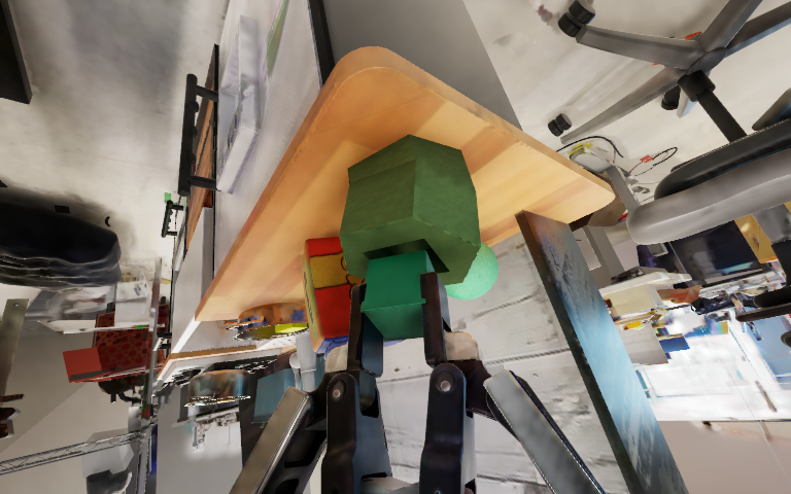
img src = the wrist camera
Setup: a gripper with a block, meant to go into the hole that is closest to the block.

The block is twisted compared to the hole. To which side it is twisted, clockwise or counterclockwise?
Clockwise

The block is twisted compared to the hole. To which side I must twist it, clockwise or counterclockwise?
Counterclockwise

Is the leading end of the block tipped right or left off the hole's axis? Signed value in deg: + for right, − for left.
0

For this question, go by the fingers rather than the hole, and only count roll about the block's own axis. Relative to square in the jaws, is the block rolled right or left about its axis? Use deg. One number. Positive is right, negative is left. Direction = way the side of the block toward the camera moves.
1

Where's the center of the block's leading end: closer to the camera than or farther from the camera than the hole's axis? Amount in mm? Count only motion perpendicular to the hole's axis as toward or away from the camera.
0.6 mm closer

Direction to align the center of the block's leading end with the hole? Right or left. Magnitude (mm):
0.4 mm right

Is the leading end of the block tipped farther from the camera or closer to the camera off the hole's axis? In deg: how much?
11° farther

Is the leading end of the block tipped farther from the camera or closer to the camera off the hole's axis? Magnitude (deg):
11° farther

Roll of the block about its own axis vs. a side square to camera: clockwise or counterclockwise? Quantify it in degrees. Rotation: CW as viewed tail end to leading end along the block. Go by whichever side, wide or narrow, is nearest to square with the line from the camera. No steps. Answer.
20° counterclockwise
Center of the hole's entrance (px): [407, 262]
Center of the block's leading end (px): [405, 272]
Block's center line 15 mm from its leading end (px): [404, 297]
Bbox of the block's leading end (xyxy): [368, 248, 440, 292]
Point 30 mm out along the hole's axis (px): [403, 317]

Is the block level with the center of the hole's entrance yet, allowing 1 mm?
No
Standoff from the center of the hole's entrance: 6.4 mm
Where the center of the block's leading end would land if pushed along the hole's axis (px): [406, 261]
